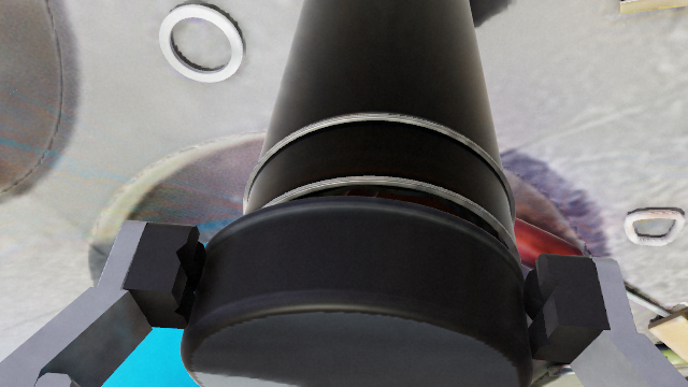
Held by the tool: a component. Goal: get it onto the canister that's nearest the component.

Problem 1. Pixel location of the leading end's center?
(358, 294)
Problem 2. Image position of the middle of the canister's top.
(374, 284)
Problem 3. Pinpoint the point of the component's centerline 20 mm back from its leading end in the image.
(354, 369)
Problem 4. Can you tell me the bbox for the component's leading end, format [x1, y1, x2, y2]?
[198, 194, 523, 357]
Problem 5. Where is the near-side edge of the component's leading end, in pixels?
(362, 195)
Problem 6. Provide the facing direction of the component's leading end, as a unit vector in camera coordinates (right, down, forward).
[0.07, -0.78, 0.63]
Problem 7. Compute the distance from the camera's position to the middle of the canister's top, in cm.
15.4 cm
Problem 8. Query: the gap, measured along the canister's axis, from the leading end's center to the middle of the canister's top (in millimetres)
8 mm
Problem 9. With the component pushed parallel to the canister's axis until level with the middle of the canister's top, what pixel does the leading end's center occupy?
(360, 269)
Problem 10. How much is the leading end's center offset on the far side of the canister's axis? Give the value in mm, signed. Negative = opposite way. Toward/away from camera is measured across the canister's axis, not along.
-6
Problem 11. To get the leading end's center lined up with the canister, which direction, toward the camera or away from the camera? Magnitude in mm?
away, 6 mm
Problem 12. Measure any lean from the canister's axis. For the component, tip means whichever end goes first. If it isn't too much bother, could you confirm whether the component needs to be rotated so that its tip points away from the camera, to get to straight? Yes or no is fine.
Yes
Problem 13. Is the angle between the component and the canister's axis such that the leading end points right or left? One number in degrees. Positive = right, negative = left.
-1
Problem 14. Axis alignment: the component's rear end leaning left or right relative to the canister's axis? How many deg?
right, 1°
